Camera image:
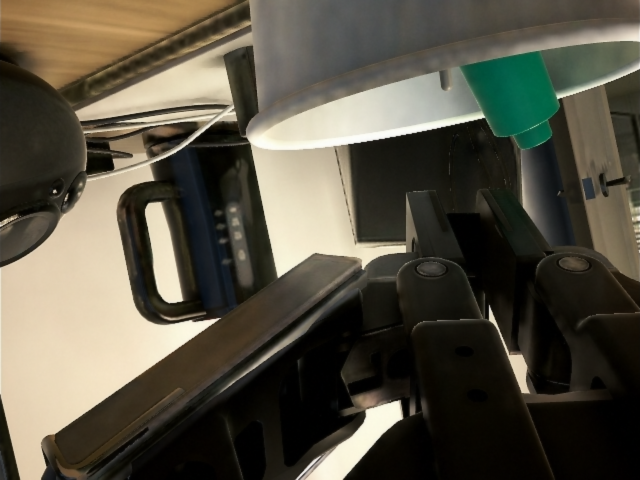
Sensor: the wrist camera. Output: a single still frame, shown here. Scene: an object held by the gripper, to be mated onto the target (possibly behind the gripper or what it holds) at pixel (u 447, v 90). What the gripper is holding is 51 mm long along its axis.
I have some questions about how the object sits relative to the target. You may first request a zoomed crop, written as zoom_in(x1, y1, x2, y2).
zoom_in(340, 40, 560, 260)
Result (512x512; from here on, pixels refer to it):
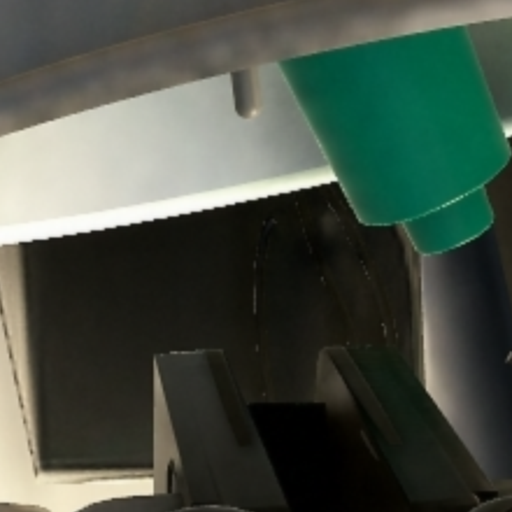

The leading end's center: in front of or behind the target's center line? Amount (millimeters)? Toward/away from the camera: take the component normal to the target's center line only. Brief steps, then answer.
Leading end at (269, 403), target at (251, 117)
Gap along the axis ≈ 27.3 mm
Pushed straight on, it lands at (212, 134)
Its miss has a component of 7.4 px away from the viewer
Scale that way ≈ 1.45 px/mm
Offset = 7.4 / 1.45 = 5.1 mm
Final answer: behind, 5.1 mm

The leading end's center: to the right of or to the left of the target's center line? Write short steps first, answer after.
Leading end at (269, 403), target at (251, 117)
Gap along the axis ≈ 27.3 mm
Pushed straight on, it lands at (212, 134)
Its miss has a component of 41.7 px to the left
Scale that way ≈ 10.51 px/mm
Offset = 41.7 / 10.51 = 4.0 mm
Final answer: left

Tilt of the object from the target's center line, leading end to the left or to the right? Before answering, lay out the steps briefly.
Leading end at (269, 403)
10 mm back along its center line: (272, 503)
If it were straight, that would be at (290, 501)
The difference has a component of 17.8 px to the left
At about 10.22 px/mm, that's 17.8 / 10.22 = 1.7 mm
Its back end leans asin(1.7 / 10) = 10° that way, so its leading end points to the right
Final answer: right

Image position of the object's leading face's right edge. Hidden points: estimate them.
(333, 401)

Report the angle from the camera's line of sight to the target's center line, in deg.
82°

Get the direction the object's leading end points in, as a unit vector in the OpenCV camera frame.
[-0.04, -1.00, -0.05]

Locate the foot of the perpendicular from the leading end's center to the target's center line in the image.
(310, 396)
